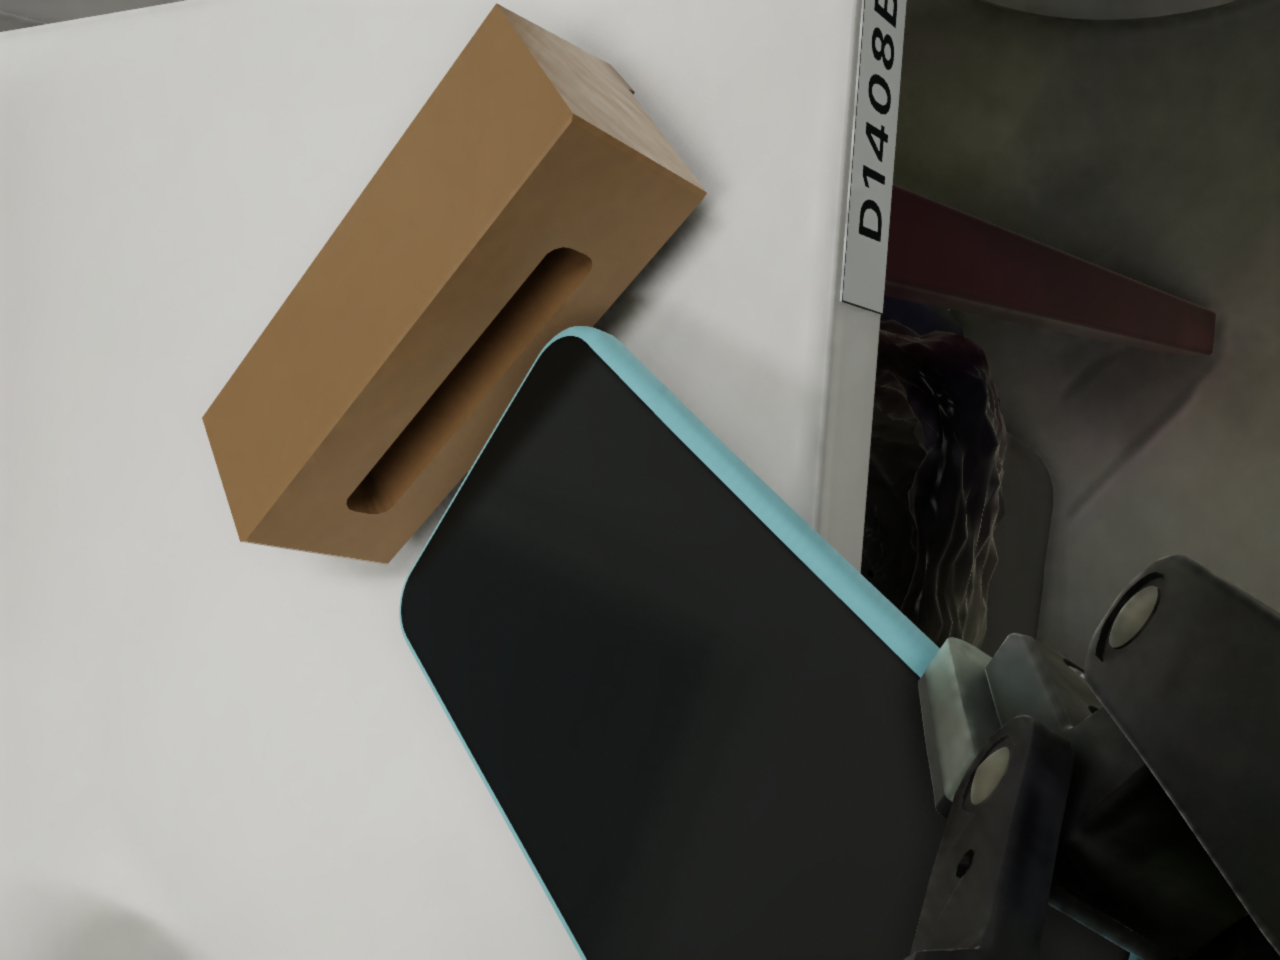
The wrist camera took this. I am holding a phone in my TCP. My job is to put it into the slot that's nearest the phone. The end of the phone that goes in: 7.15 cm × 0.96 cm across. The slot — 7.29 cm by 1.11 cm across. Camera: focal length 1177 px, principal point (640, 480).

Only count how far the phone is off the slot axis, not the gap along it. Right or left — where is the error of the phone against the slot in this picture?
Left
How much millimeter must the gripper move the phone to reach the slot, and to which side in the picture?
2.5 mm to the right
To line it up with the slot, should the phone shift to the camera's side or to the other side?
the camera's side
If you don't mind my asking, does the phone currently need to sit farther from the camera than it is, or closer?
closer
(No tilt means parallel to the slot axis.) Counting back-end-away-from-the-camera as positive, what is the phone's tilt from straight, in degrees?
-12 degrees
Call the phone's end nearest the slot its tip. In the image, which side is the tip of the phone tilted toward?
Left
